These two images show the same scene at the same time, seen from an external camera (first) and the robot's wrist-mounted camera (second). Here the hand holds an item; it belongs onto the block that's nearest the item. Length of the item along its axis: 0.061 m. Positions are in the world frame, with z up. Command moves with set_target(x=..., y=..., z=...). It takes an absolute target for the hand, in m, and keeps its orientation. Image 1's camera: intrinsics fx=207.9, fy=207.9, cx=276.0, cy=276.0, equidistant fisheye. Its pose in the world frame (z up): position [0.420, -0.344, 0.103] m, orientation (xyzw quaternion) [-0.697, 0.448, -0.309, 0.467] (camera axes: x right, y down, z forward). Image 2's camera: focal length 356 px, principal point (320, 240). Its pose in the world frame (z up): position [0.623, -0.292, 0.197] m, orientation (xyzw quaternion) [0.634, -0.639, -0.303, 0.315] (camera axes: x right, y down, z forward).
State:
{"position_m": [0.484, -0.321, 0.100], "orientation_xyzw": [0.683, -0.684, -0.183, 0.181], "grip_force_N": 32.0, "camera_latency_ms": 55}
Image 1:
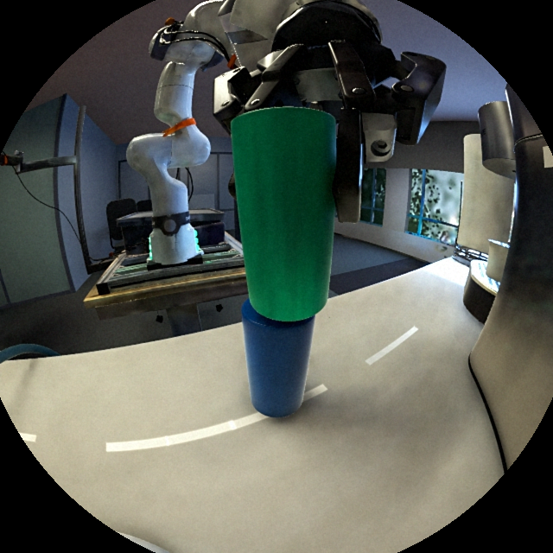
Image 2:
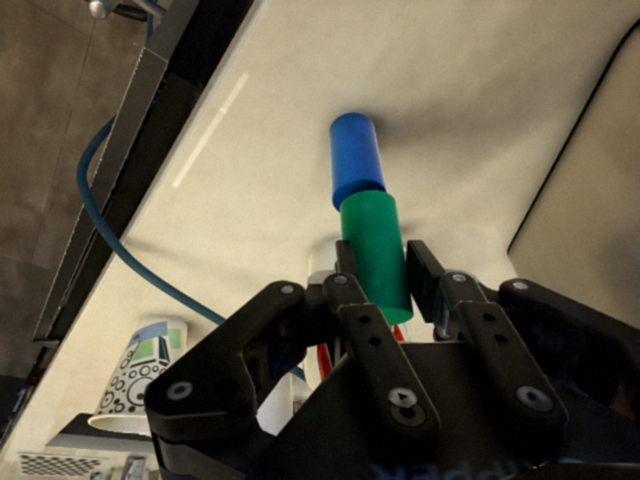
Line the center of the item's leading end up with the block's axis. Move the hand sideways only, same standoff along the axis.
set_target(x=0.484, y=-0.317, z=0.100)
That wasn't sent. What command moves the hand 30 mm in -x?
set_target(x=0.454, y=-0.321, z=0.100)
